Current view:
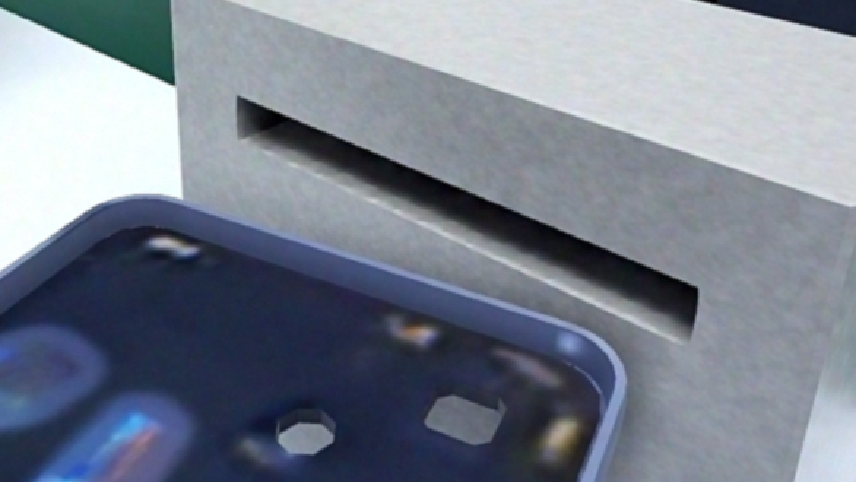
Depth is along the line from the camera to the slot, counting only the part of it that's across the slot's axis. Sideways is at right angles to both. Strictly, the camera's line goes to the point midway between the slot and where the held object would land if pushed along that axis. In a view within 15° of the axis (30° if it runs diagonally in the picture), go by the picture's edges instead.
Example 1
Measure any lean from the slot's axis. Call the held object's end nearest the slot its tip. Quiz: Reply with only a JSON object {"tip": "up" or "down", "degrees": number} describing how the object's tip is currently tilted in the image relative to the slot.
{"tip": "up", "degrees": 12}
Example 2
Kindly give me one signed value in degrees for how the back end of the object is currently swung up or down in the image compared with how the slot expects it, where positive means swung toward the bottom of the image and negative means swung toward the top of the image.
+12°
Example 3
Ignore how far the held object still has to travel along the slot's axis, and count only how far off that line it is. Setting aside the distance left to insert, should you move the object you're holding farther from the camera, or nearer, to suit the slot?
Nearer
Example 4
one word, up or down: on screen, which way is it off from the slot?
down
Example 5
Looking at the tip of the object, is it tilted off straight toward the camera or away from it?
Away
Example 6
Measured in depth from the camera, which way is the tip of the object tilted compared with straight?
Away from the camera
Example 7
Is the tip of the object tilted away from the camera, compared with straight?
Yes
